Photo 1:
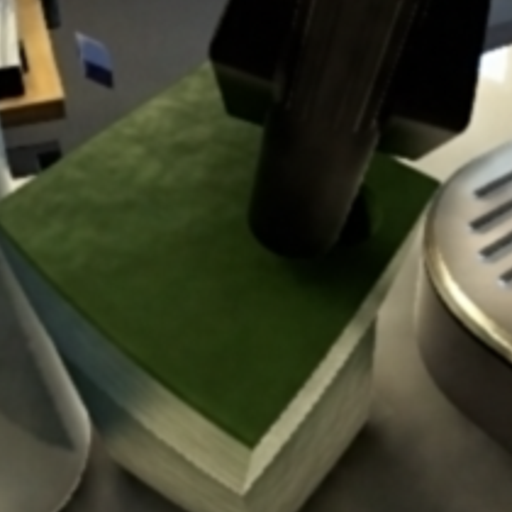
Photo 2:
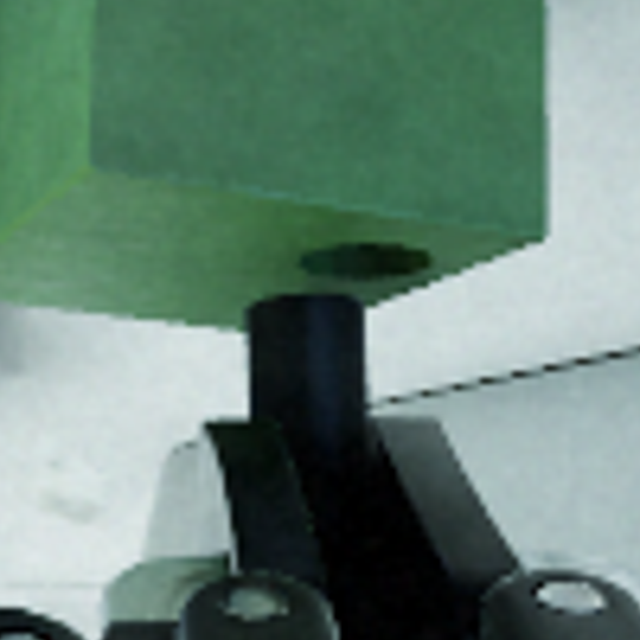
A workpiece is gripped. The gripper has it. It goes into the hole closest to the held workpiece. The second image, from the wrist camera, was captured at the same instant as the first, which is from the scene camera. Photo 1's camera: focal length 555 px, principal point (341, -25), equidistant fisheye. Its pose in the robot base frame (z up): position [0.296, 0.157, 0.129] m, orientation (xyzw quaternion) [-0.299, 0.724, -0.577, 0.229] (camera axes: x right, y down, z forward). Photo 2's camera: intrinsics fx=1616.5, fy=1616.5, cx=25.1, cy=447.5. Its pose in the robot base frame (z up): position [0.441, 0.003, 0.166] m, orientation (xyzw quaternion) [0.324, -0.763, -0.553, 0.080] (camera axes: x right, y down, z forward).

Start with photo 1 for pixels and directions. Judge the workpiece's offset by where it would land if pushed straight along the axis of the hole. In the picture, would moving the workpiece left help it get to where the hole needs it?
No

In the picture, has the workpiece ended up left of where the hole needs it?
Yes
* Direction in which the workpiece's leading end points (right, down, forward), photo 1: [-0.22, 0.85, 0.48]
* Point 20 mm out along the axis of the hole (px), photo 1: (362, 110)
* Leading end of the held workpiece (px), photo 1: (293, 220)
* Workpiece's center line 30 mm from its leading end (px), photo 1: (345, 46)
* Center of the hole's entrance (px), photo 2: (364, 262)
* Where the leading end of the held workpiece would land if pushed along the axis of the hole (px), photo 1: (291, 233)
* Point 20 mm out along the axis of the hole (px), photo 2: (362, 456)

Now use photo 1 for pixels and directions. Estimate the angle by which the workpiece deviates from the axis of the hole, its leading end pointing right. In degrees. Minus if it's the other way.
-3

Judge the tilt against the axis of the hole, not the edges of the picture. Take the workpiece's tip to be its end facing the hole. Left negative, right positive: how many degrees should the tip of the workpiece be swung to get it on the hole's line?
3°
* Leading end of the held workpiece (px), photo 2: (304, 306)
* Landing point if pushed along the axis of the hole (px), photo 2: (304, 276)
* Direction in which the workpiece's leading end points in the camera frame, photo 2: [-0.01, -0.99, 0.15]
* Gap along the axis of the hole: 3 mm
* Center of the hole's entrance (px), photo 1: (335, 208)

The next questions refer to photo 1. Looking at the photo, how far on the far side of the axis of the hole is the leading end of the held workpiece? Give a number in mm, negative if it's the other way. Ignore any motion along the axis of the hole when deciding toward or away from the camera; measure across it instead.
-6

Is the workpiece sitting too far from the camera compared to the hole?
No
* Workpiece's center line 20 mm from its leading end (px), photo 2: (312, 494)

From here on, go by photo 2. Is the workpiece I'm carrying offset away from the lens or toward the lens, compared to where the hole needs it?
It's offset away from the lens.
